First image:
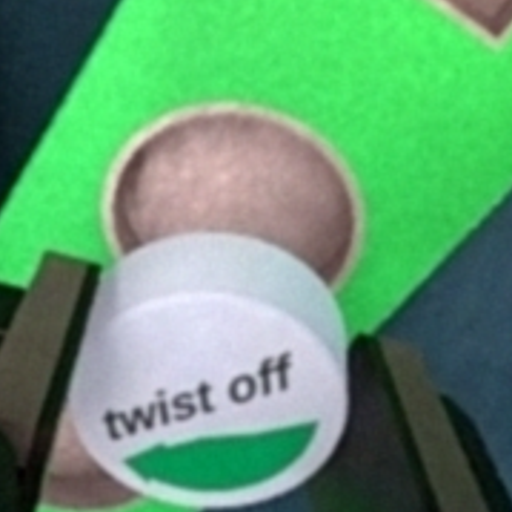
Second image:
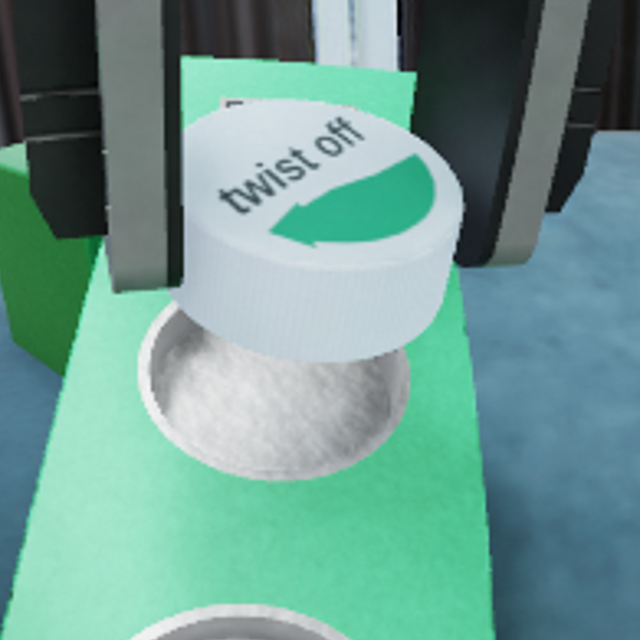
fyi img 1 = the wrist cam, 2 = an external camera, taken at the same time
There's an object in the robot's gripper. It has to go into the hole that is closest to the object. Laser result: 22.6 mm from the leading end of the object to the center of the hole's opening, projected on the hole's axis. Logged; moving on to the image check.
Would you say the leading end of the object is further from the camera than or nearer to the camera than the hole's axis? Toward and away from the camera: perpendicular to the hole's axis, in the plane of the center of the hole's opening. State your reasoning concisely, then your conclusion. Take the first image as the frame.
The first image: leading end at [212, 345], hole at [232, 225]
The second image: leading end at [302, 259], hole at [275, 364]
Let g be the gap along the axis, d the offset away from the first image's camera, and s the offset to the right in the first image
s ≈ 0.7 mm
In the first image it looks 15.1 mm out along the axis: 0.54 g + 0.84 d = 15.1
In the second image it looks 12.3 mm out along the axis: 0.64 g - 0.7 d + 0.31 s = 12.3
Solving: g = 22.6 mm, d = 3.4 mm
Final answer: further
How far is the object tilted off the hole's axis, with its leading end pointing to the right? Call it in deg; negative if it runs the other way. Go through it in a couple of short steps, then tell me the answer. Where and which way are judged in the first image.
Leading end at [212, 345]
10 mm back along its center line: [209, 398]
If it were straight, that would be at [202, 400]
The difference has a component of 6.4 px to the right
At about 8.62 px/mm, that's 6.4 / 8.62 = 0.7 mm
Its rear end leans asin(0.7 / 10) = 4° that way, so its leading end points to the left
Final answer: -4
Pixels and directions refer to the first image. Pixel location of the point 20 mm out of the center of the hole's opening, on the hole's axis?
[214, 310]
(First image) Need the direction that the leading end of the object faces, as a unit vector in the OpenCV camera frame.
[0.00, -0.55, 0.83]
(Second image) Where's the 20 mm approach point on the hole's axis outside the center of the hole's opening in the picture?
[284, 256]
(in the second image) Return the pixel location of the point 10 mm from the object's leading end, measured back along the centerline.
[313, 187]
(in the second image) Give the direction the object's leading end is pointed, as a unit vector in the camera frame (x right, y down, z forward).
[-0.02, 0.65, 0.76]
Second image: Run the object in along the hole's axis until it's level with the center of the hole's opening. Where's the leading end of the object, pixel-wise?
[288, 383]
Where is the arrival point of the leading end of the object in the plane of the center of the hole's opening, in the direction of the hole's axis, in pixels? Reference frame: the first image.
[232, 246]
